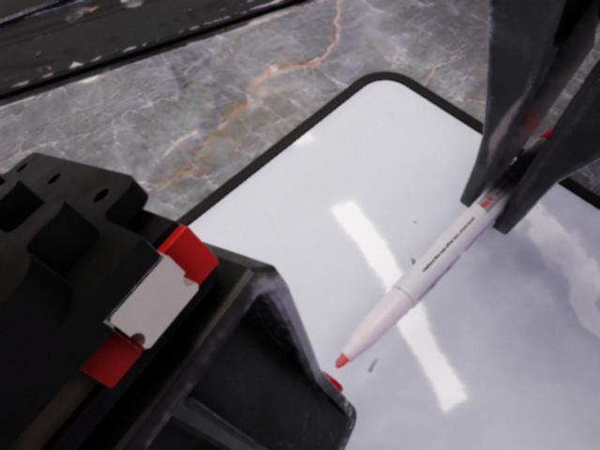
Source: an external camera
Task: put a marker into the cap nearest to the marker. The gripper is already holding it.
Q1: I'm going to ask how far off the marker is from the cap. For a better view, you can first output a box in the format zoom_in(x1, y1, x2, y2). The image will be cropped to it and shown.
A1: zoom_in(300, 300, 430, 430)
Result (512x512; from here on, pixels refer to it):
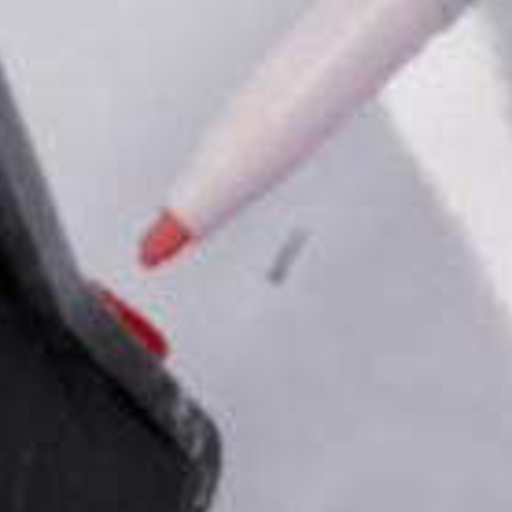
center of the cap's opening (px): x=111, y=307
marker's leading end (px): x=141, y=263
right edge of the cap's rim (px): x=161, y=343
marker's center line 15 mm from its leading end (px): x=265, y=133
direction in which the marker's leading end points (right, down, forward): [-0.71, 0.61, -0.35]
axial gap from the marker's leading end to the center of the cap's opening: 5.3 mm
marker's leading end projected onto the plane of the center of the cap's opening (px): x=103, y=320
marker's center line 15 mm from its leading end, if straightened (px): x=241, y=111
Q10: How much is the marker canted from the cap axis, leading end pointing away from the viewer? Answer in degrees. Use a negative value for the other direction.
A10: -2
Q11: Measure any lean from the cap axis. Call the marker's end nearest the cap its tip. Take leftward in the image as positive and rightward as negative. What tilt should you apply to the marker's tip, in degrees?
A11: -10°
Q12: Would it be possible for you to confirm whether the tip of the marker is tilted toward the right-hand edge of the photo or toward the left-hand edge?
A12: It is tilted toward the left-hand edge.
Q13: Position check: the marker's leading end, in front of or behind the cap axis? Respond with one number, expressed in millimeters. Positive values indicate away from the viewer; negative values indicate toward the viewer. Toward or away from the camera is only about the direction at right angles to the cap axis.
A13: 8.0
